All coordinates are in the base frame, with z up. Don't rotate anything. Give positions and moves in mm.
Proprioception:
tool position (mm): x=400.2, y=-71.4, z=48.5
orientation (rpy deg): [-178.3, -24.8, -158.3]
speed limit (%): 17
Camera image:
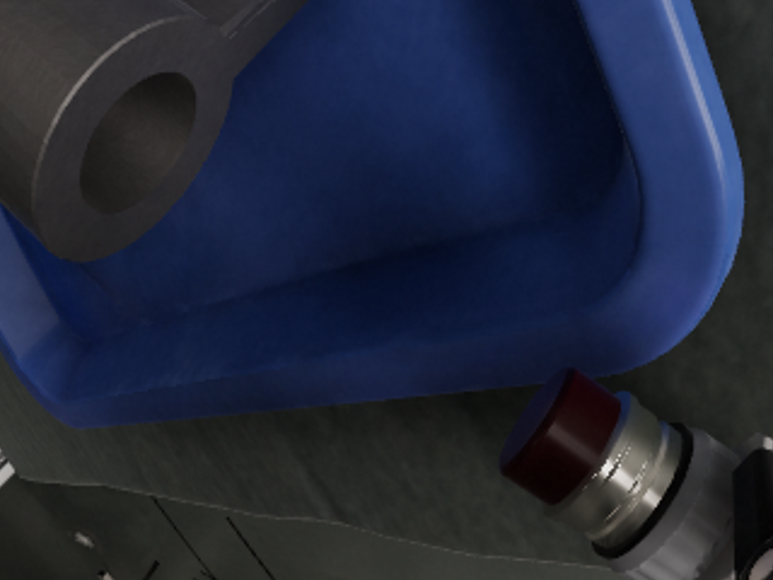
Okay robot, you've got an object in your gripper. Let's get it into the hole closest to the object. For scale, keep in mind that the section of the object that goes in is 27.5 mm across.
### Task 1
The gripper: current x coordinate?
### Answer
400.2 mm
